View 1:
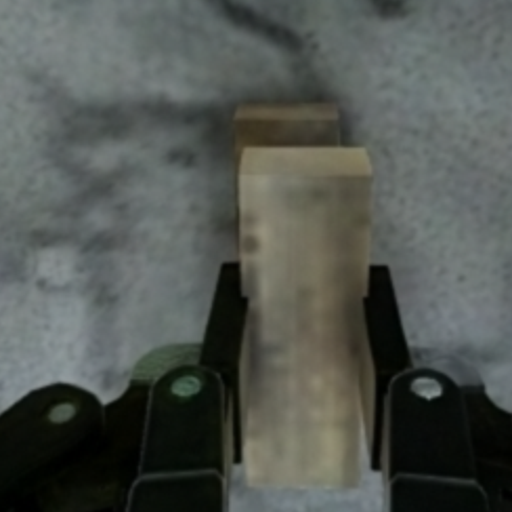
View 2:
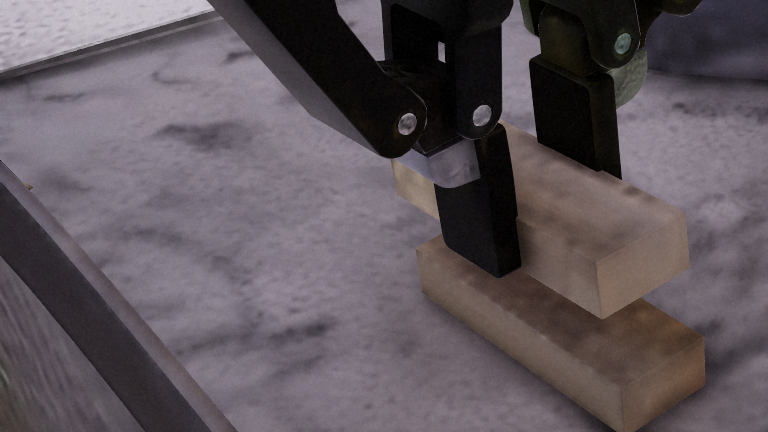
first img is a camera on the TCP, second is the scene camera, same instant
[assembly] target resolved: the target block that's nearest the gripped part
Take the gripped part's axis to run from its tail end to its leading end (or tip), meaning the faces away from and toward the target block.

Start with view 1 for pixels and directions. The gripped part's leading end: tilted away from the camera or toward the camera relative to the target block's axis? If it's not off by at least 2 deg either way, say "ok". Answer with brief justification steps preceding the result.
Leading end at (303, 303)
10 mm back along its center line: (303, 331)
If it were straight, that would be at (303, 329)
The difference has a component of 2.3 px away from the camera
At about 4.2 px/mm, that's 2.3 / 4.2 = 0.5 mm
Its tail end leans asin(0.5 / 10) = 3° that way, so its leading end points toward the camera
So: Toward

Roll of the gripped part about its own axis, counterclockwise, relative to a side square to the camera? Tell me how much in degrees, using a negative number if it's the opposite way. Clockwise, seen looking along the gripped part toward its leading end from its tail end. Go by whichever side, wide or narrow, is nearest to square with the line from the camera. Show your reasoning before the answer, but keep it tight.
Across its leading end, its midline runs from (246, 303) to (359, 304)
Square to the camera, that would run from (246, 304) to (359, 303)
So it's rolled about 1° clockwise
So: -1

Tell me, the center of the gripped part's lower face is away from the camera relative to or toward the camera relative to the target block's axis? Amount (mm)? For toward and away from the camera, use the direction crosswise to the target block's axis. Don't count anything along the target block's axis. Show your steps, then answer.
View 1: leading end at (303, 303), target block at (288, 264)
View 2: leading end at (534, 229), target block at (551, 289)
Let g be the gap along the axis, d the offset away from view 1's camera, and s the offset to the right in view 1
s ≈ 3.6 mm
In view 1 it looks 8.5 mm out along the axis: 0.47 g + 0.88 d - 0.02 s = 8.5
In view 2 it looks 13.9 mm out along the axis: 0.79 g + 0.49 d - 0.37 s = 13.9
Solving: g = 19.8 mm, d = -0.8 mm
So: Toward, 0.8 mm

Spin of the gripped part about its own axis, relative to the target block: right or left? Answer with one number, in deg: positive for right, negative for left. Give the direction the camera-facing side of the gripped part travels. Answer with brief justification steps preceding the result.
Across its leading end, its midline runs from (246, 303) to (359, 304)
Matched to the target block, that would run from (246, 304) to (359, 303)
So it's rolled about 1° right
So: 1
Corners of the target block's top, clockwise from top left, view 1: (231, 118), (341, 117), (339, 393), (241, 394)
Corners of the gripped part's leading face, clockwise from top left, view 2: (396, 195), (478, 153), (691, 268), (602, 321)
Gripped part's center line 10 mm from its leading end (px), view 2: (529, 193)
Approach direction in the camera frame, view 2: [0.14, 0.81, 0.56]
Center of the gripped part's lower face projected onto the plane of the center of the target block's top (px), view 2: (541, 296)
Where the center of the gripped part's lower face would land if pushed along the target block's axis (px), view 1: (302, 262)

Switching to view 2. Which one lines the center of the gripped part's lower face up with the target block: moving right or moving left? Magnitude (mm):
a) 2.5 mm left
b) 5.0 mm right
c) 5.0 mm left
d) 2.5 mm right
d

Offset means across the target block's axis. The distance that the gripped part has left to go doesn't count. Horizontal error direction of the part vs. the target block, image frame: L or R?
L
